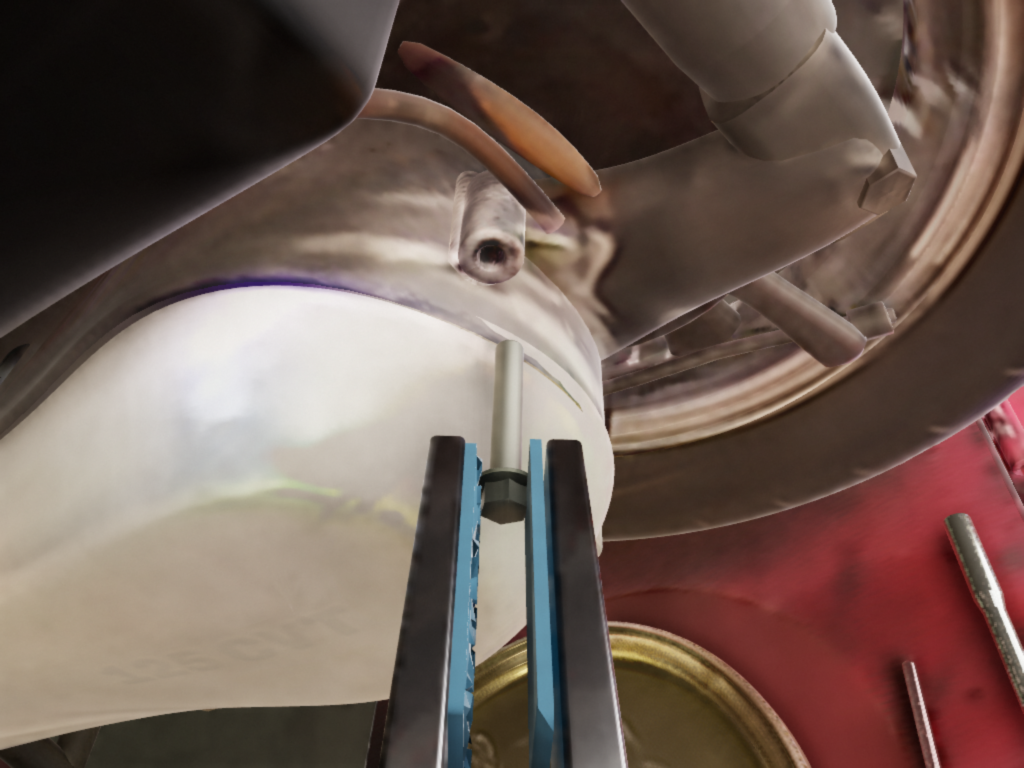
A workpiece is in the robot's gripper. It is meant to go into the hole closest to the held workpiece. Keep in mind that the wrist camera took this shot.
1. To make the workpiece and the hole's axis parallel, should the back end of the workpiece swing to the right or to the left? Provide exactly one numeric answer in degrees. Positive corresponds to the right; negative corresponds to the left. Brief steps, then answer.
Leading end at x=509, y=347
30 mm back along its center line: x=505, y=467
If it were straight, that would be at x=501, y=455
The difference has a component of 5.2 px to the right
At about 5.38 px/mm, that's 5.2 / 5.38 = 1.0 mm
Its back end leans asin(1.0 / 30) = 2° that way, so its leading end points to the left
So: -2
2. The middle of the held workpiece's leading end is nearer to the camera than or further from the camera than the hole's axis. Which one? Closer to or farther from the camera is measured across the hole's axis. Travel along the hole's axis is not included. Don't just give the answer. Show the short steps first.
Leading end at x=509, y=347, hole at x=490, y=258
Gap along the axis ≈ 22.0 mm
Pushed straight in, it lands at x=514, y=283
Its miss has a component of 22.8 px further from the camera
Scale that way ≈ 3.59 px/mm
Offset = 22.8 / 3.59 = 6.4 mm
So: further
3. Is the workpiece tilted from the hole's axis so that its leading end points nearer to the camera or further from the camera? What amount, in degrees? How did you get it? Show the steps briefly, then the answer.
If it were straight, the workpiece would be seen about 42° from end-on
It's seen about 48° from end-on
Its back end leans 48 - 42 = 6° further from the camera, so its leading end points nearer to the camera
So: 6 degrees nearer
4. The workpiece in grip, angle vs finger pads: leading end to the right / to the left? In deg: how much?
1 degree right
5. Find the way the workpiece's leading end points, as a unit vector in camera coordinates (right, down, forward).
[0.02, -0.77, 0.63]
